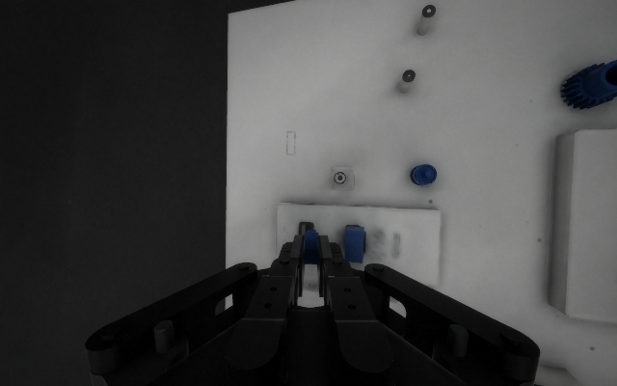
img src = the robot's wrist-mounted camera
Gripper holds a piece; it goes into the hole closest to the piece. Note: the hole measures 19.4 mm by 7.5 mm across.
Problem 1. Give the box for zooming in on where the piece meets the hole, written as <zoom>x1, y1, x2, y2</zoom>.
<zoom>260, 180, 360, 280</zoom>
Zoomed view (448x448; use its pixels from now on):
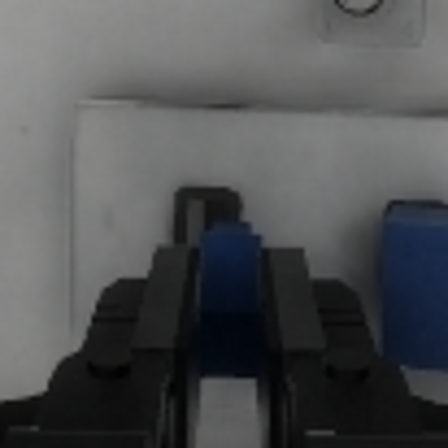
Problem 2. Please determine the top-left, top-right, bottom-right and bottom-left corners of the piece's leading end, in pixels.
[211, 220], [250, 222], [246, 326], [208, 324]
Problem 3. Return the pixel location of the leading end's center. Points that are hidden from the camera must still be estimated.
[229, 273]
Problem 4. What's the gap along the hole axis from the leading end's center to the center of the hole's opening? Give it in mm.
3.3 mm
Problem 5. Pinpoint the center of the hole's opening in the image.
[206, 257]
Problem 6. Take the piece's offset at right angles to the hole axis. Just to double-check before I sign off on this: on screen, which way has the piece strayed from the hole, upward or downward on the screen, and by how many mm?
Downward, 1.8 mm
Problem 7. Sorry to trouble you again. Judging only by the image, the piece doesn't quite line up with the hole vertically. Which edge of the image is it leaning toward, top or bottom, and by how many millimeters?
Bottom, 1.8 mm
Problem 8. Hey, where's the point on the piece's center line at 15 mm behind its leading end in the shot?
[229, 310]
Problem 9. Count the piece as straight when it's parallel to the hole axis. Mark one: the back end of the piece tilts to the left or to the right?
right
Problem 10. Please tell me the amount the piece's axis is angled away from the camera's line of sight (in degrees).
21
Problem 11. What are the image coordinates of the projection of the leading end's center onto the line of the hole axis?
[201, 261]
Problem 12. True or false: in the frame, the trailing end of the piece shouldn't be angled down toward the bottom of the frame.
True
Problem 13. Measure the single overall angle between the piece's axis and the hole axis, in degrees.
16
